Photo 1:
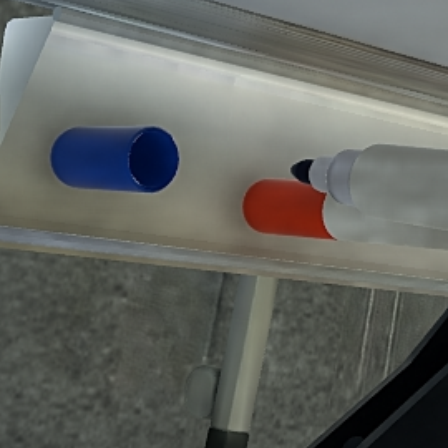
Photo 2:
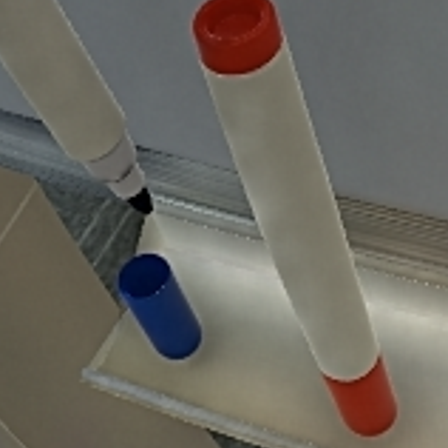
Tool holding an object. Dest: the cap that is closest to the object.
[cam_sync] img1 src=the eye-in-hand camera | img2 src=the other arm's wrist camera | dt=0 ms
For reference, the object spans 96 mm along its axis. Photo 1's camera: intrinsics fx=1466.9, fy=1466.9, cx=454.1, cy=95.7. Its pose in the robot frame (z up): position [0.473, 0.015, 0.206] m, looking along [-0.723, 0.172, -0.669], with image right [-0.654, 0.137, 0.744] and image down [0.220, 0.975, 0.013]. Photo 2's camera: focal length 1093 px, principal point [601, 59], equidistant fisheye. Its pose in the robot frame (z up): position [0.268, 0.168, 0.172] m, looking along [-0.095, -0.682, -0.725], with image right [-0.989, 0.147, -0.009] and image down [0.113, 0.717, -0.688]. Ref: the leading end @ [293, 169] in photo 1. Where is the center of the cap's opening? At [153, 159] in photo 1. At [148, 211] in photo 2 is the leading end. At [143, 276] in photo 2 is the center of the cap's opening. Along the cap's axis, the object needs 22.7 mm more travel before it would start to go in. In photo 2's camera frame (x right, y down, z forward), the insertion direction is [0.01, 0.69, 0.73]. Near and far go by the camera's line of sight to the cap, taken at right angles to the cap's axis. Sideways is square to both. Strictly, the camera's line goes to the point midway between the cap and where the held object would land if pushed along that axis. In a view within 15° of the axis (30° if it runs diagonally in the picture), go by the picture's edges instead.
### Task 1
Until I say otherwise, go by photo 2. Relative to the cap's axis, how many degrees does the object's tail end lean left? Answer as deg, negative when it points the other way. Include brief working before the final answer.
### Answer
Leading end at [148, 211]
30 mm back along its center line: [66, 90]
If it were straight, that would be at [84, 87]
The difference has a component of 17.8 px left
At about 6.79 px/mm, that's 17.8 / 6.79 = 2.6 mm
Its tail end leans asin(2.6 / 30) = 5° that way, so its leading end points right
Final answer: 5
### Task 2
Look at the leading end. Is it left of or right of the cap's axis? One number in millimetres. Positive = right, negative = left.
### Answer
6.5
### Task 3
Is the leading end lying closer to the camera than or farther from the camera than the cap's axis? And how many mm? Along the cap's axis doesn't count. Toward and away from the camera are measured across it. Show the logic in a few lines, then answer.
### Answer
Photo 2: leading end at [148, 211], cap at [143, 276]
Photo 1: leading end at [293, 169], cap at [153, 159]
Let g be the gap along the axis, d the offset away from photo 2's camera, and s the offset to the right in photo 2
s ≈ 6.5 mm
In photo 2 it looks 8.4 mm out along the axis: 0.63 g + 0.78 d - 0.02 s = 8.4
In photo 1 it looks 21.4 mm out along the axis: 0.6 g - 0.6 d + 0.53 s = 21.4
Solving: g = 22.6 mm, d = -7.3 mm
Final answer: 7.3 mm closer
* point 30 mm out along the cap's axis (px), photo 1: [277, 168]
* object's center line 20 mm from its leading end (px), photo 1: [376, 180]
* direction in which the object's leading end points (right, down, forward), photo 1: [-0.68, -0.04, 0.74]
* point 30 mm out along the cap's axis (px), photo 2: [84, 174]
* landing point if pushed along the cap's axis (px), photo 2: [190, 287]
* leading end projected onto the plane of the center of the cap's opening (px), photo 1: [201, 163]
